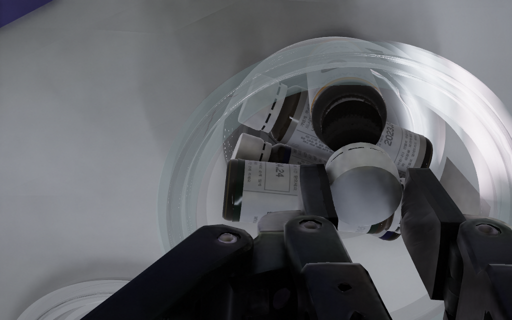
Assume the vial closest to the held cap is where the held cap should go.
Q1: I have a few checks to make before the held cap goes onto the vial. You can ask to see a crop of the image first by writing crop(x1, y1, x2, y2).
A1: crop(240, 90, 430, 280)
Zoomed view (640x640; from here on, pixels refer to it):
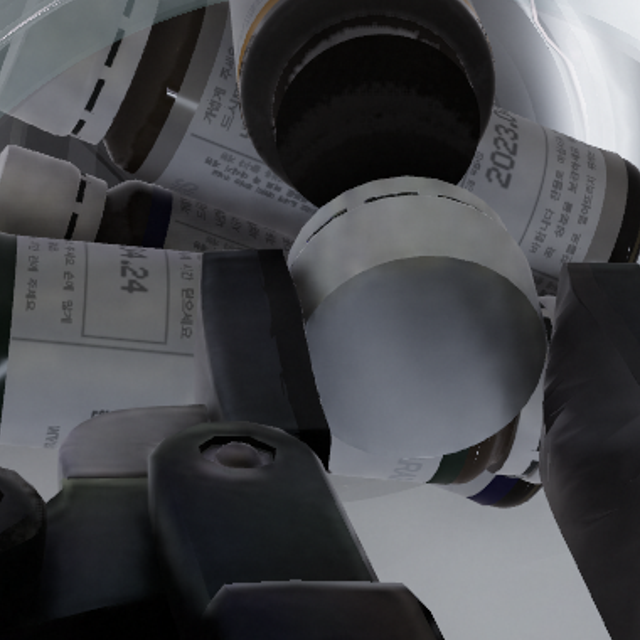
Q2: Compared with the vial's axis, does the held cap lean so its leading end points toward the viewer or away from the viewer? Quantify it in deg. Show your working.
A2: If it were straight, the held cap would be seen about 27° from end-on
It's seen about 34° from end-on
Its back end leans 34 - 27 = 7° away from the viewer, so its leading end points toward the viewer
Answer: toward, 7°
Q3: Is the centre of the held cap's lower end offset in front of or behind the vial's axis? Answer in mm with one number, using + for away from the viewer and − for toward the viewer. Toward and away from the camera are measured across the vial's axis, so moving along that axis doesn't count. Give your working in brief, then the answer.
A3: Leading end at (399, 274), vial at (377, 130)
Gap along the axis ≈ 5.1 mm
Pushed straight on, it lands at (393, 250)
Its miss has a component of 119.9 px away from the viewer
Scale that way ≈ 10.01 px/mm
Offset = 119.9 / 10.01 = 12.0 mm
Answer: 12.0
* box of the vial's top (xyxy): [276, 35, 479, 221]
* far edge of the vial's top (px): (400, 220)
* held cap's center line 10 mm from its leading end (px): (414, 338)
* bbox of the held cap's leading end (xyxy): [284, 176, 515, 368]
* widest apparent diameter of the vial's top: 208 px
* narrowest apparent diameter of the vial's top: 186 px
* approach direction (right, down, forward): [0.05, -0.42, 0.90]
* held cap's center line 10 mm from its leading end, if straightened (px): (412, 326)
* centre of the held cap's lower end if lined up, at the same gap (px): (383, 152)
